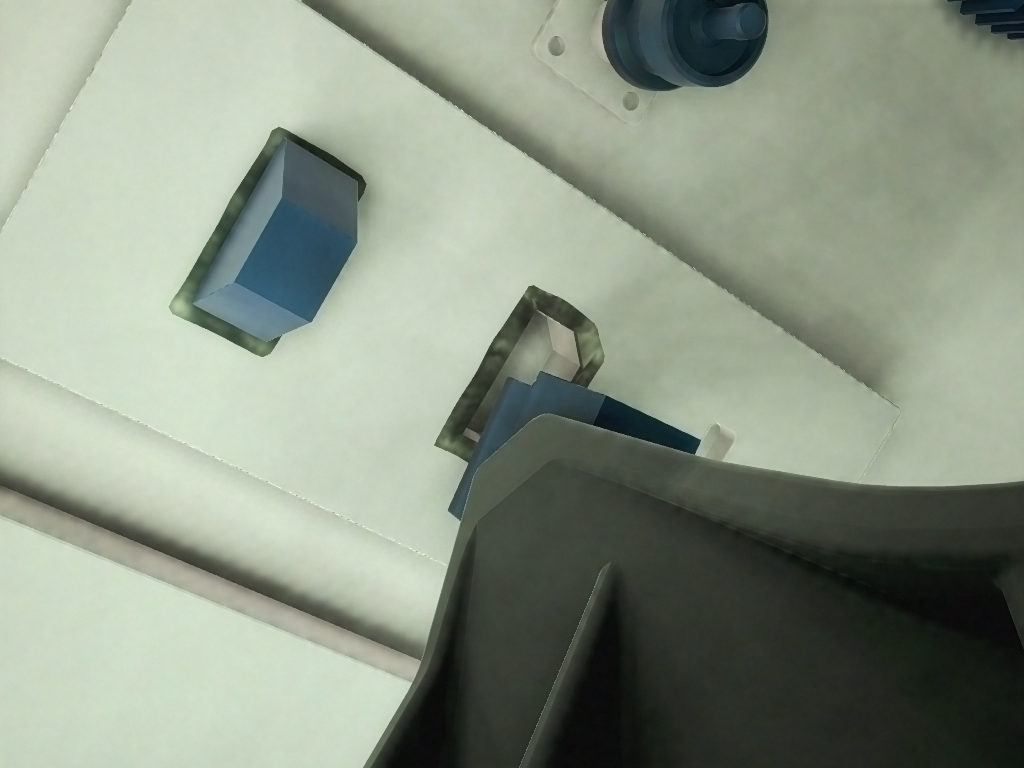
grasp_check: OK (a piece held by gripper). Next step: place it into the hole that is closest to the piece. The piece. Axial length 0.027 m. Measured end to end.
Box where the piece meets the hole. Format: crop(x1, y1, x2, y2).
crop(280, 190, 730, 640)
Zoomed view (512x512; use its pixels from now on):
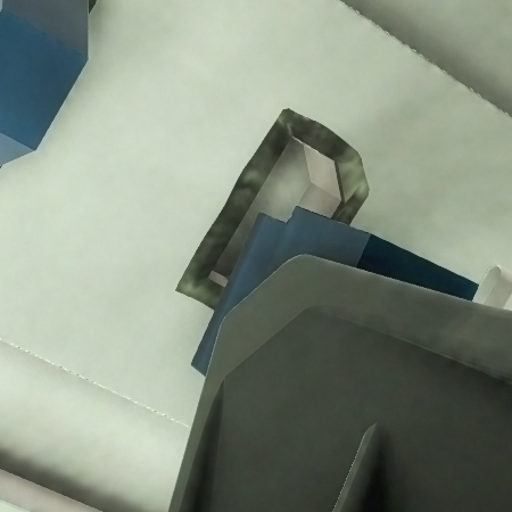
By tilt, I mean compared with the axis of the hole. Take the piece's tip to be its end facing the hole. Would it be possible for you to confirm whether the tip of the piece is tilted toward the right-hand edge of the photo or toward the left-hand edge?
It is tilted toward the left-hand edge.
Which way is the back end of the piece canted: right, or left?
It's canted right.
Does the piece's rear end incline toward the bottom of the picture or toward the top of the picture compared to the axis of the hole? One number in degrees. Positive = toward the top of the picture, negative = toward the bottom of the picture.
5
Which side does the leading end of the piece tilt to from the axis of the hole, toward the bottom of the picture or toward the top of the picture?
down
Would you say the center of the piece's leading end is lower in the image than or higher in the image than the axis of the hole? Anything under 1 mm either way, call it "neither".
lower
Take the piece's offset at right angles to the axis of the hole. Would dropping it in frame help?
No
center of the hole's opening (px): (284, 227)
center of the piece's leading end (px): (260, 303)
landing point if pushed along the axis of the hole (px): (234, 279)
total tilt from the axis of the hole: 6°
